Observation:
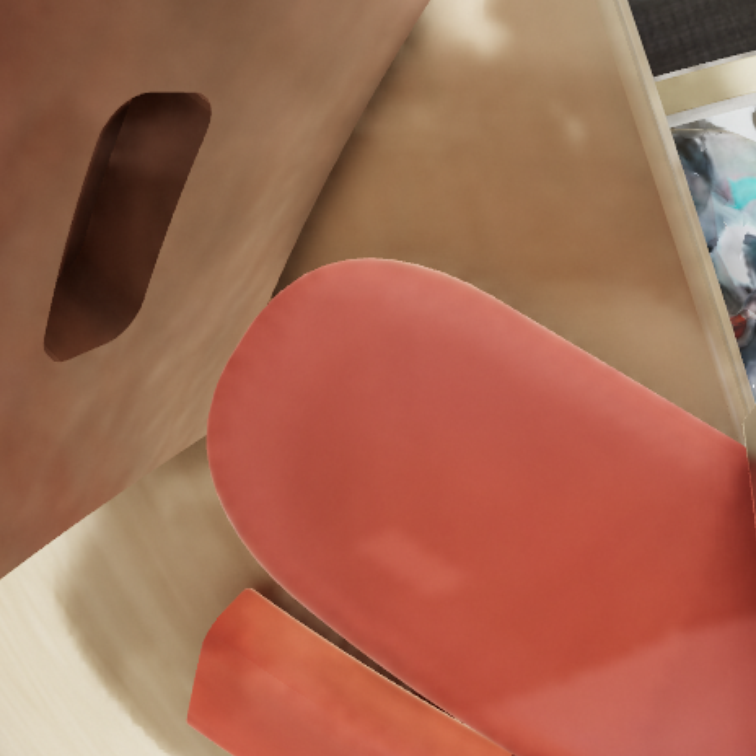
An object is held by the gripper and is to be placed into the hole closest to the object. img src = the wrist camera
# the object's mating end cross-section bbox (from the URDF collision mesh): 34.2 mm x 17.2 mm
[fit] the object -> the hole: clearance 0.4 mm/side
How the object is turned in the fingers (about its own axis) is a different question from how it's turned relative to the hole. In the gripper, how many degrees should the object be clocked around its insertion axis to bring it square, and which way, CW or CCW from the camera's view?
25° CCW
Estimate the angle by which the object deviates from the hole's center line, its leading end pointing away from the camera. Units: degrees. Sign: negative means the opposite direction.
0
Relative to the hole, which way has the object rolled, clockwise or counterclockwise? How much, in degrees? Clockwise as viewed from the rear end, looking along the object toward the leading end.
26° clockwise
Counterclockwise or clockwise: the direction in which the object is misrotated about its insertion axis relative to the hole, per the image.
clockwise
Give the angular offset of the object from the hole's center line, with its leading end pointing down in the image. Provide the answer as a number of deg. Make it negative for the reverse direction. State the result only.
1
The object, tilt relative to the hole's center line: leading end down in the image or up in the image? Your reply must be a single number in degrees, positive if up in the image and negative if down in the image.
-1
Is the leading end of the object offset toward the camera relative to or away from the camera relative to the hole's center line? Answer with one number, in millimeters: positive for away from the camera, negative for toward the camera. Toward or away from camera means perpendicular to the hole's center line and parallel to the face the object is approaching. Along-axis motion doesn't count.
-1.6
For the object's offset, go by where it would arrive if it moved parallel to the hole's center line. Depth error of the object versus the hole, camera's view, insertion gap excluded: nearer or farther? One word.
nearer
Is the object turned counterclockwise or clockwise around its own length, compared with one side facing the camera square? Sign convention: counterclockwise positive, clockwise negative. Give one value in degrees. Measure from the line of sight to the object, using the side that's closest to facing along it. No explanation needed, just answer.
8
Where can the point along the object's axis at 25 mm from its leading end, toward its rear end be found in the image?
(455, 489)
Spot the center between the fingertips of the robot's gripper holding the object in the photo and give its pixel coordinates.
(717, 587)
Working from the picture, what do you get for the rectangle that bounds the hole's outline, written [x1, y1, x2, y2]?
[45, 92, 211, 362]
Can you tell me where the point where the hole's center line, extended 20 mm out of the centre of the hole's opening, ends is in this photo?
(236, 332)
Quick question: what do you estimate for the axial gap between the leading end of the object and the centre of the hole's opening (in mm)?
24.0
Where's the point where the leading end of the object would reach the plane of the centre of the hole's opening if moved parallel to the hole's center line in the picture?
(118, 223)
